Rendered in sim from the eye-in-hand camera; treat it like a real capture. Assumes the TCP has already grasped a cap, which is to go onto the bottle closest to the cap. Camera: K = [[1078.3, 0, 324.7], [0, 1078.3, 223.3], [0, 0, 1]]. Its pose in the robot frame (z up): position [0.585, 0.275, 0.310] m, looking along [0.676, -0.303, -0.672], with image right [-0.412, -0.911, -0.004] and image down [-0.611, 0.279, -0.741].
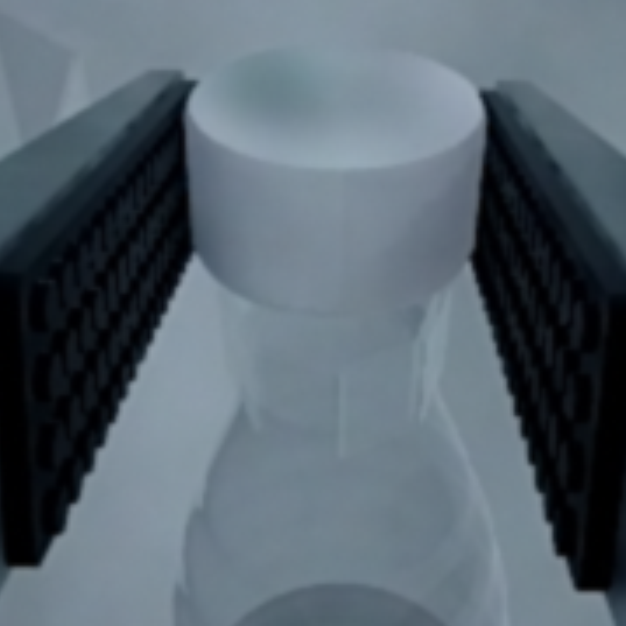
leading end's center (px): (332, 241)
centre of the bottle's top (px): (333, 285)
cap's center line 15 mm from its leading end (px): (335, 127)
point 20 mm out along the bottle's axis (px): (334, 154)
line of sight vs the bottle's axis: 44°
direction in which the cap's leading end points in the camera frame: [-0.02, 0.86, 0.52]
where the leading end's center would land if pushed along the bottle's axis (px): (332, 268)
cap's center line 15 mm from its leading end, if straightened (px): (332, 141)
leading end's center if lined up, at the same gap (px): (334, 259)
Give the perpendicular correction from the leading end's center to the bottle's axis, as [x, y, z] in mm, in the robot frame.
[-2.8, 1.1, 0.0]
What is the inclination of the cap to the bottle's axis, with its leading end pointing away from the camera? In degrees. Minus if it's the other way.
-11
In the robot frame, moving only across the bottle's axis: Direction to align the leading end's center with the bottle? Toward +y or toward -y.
+y
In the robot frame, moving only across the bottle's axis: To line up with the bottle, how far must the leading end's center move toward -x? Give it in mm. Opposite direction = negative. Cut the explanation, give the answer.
2.8
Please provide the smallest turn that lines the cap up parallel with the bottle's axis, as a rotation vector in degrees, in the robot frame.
[-6, -10, 0]
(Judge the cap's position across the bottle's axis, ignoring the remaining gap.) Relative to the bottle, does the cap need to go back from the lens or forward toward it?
Forward toward the lens, 3.0 mm.
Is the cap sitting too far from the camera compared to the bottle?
Yes
